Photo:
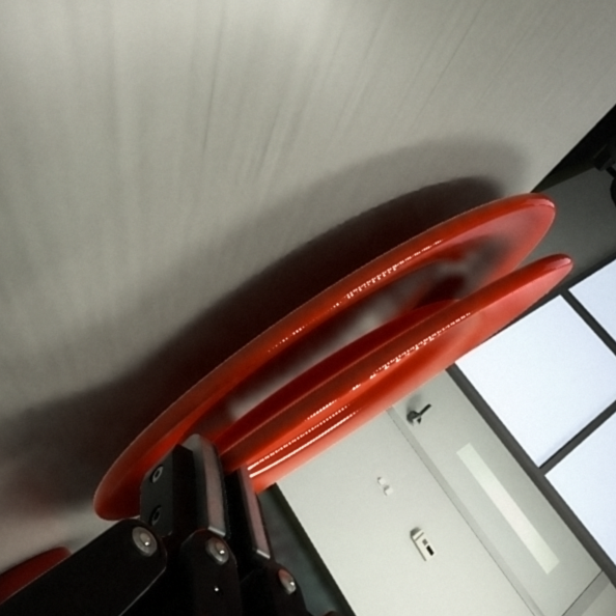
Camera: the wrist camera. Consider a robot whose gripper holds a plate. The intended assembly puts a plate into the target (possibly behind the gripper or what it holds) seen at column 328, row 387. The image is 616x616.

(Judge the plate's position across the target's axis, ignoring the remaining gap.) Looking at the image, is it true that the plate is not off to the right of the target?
Yes

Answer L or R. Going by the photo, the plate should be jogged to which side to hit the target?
R

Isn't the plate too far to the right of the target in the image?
No
